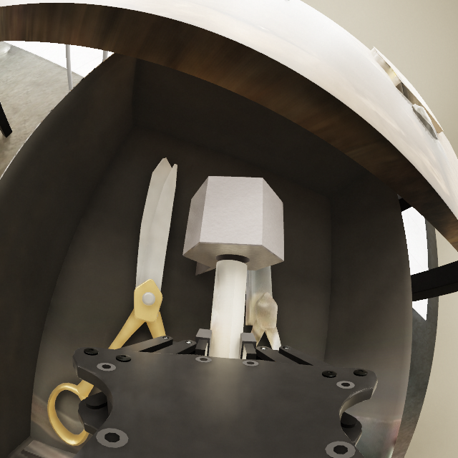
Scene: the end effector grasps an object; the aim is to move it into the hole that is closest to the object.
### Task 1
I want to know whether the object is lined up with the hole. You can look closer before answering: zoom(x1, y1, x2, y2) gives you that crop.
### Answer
zoom(160, 210, 310, 360)
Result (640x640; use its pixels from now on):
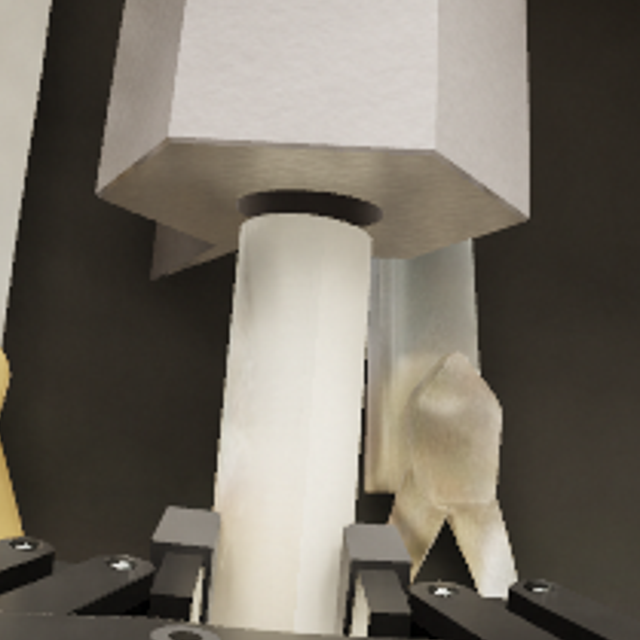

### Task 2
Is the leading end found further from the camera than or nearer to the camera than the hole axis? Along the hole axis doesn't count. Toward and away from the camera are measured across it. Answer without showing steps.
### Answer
Nearer

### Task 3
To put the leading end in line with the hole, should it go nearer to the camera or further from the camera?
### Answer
Further

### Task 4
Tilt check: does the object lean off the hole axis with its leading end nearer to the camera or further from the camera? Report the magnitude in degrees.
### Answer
Further, 3°

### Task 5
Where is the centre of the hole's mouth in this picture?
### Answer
(309, 211)

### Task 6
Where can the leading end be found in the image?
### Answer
(306, 234)

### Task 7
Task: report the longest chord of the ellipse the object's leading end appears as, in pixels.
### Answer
131 px

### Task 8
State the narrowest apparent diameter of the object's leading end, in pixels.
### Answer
38 px

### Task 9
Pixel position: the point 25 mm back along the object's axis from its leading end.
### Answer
(291, 411)

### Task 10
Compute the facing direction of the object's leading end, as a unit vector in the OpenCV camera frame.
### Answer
[0.08, -0.90, 0.44]

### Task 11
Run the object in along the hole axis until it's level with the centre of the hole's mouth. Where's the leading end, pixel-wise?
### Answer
(308, 206)

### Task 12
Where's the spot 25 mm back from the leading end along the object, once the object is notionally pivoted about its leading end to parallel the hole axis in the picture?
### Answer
(293, 412)

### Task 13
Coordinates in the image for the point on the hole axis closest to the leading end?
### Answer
(307, 238)
